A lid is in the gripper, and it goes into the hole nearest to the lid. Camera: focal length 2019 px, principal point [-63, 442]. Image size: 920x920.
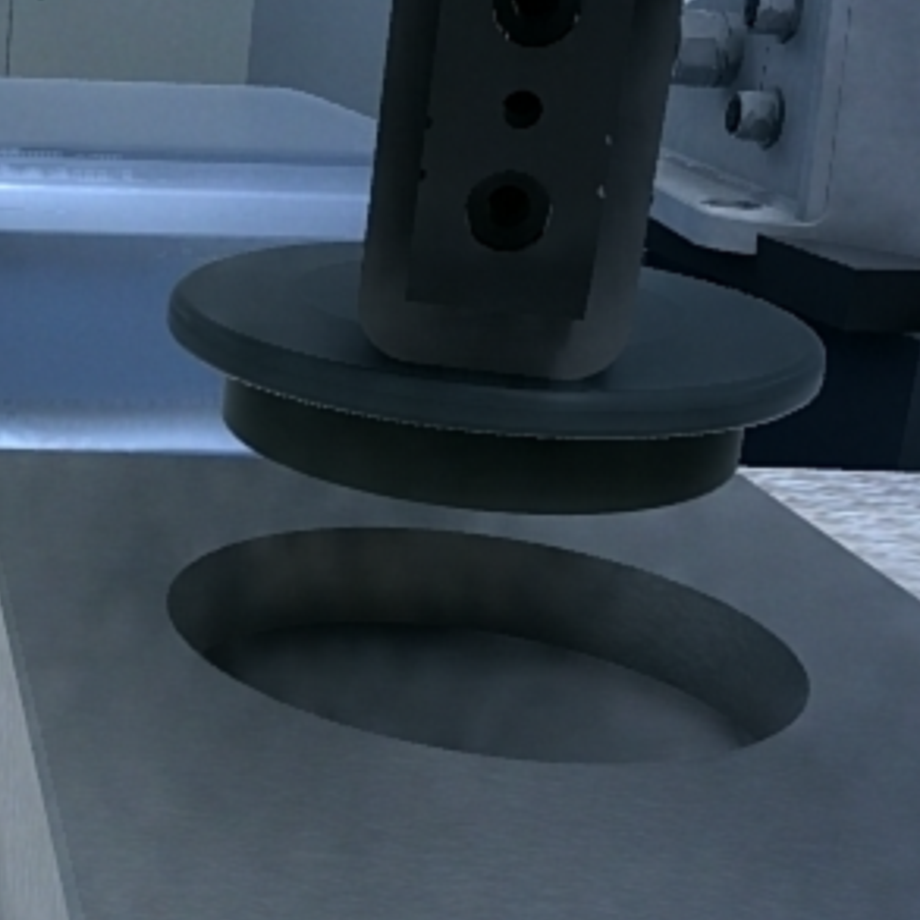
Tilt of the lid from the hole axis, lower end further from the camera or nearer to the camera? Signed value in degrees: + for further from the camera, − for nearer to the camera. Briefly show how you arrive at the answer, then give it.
If it were straight, the lid would be seen about 75° from end-on
It's seen about 74° from end-on
Its rear end leans 75 - 74 = 1° nearer to the camera, so its lower end points further from the camera
Answer: 1
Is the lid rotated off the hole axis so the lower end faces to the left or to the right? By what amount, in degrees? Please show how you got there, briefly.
Lower end at [472, 432]
10 mm back along its center line: [483, 333]
If it were straight, that would be at [484, 333]
The difference has a component of 1.5 px to the left
At about 10.69 px/mm, that's 1.5 / 10.69 = 0.1 mm
Its rear end leans asin(0.1 / 10) = 1° that way, so its lower end points to the right
Answer: 1° right
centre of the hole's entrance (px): [477, 628]
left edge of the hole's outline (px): [171, 583]
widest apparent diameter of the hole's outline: 650 px
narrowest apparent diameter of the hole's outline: 218 px
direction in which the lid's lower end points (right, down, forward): [-0.03, 0.95, 0.30]
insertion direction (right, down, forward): [-0.05, 0.96, 0.28]
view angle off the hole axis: 70°
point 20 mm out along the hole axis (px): [502, 440]
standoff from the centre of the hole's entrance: 21.1 mm
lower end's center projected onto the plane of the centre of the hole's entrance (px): [445, 632]
